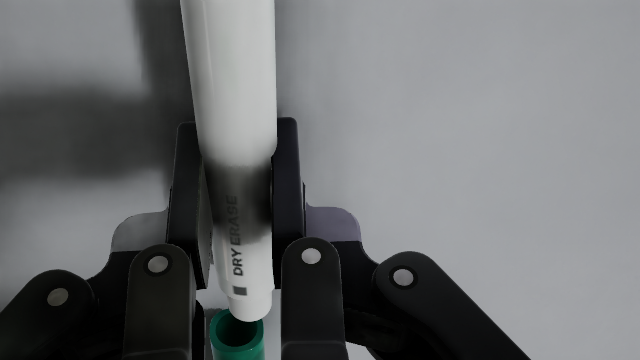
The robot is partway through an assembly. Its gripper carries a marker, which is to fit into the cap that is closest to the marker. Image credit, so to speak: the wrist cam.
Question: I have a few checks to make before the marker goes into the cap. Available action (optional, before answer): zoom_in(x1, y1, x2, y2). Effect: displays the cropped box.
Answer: zoom_in(130, 130, 360, 360)
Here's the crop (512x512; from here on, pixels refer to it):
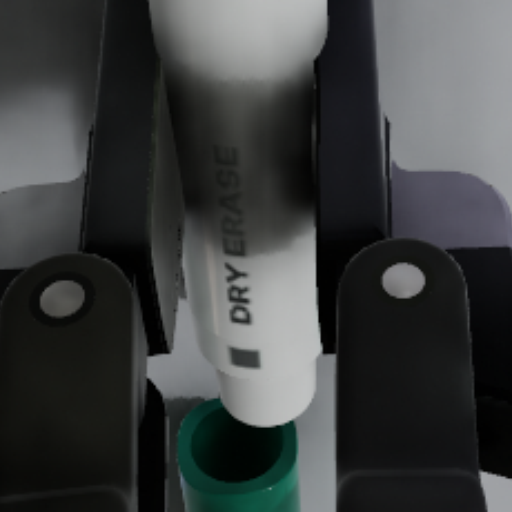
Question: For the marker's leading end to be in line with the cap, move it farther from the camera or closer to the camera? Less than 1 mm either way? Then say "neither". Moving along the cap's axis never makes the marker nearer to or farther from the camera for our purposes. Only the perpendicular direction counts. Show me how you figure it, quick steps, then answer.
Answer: Leading end at (267, 389), cap at (237, 442)
Gap along the axis ≈ 23.4 mm
Pushed straight in, it lands at (274, 484)
Its miss has a component of 46.1 px closer to the camera
Scale that way ≈ 5.67 px/mm
Offset = 46.1 / 5.67 = 8.1 mm
Final answer: farther
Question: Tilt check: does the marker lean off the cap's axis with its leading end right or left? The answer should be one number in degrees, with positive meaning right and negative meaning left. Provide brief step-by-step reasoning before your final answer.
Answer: Leading end at (267, 389)
50 mm back along its center line: (247, 126)
If it were straight, that would be at (247, 126)
The difference has a component of 0.1 px left
At about 8.83 px/mm, that's 0.1 / 8.83 = 0.0 mm
Its tail end leans asin(0.0 / 50) = 0° that way
Final answer: 0
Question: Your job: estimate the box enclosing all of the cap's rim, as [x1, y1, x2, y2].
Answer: [190, 403, 283, 483]
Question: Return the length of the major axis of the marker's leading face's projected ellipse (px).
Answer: 97
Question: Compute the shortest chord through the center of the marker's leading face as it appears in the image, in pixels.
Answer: 78
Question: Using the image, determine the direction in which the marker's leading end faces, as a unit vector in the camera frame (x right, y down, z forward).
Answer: [-0.03, 0.73, 0.68]
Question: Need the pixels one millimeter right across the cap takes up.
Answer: 6.6
